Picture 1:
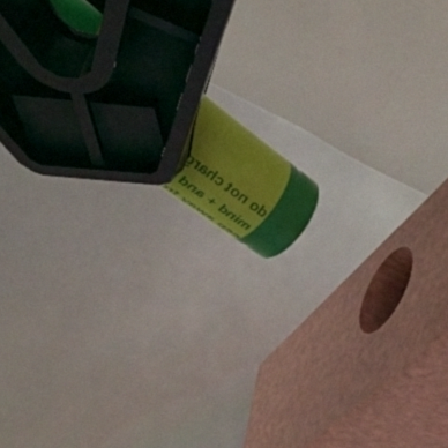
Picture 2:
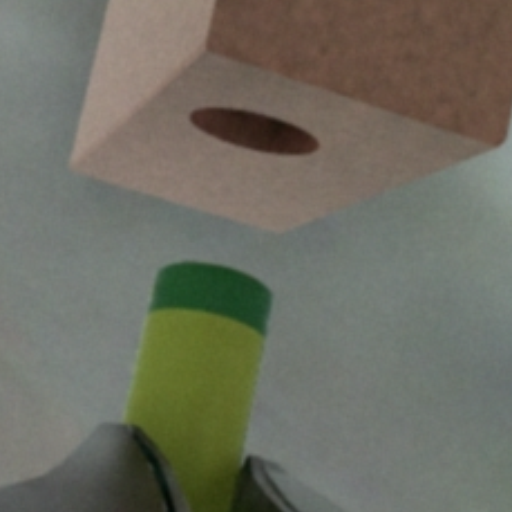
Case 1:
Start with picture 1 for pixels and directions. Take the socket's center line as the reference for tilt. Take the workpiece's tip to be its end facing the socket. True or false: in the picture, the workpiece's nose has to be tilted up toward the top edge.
True
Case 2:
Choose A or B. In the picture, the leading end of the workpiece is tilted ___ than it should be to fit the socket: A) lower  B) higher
A
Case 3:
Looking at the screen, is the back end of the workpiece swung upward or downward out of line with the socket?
upward
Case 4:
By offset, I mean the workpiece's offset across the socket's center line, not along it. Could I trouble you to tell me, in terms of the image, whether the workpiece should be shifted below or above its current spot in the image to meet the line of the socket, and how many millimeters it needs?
Below, 1.7 mm
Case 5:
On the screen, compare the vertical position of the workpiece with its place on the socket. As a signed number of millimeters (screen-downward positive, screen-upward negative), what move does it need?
+1.7 mm
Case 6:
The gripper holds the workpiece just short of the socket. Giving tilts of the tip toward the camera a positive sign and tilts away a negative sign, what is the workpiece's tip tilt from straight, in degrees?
-6°
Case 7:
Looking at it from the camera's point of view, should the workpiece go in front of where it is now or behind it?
behind
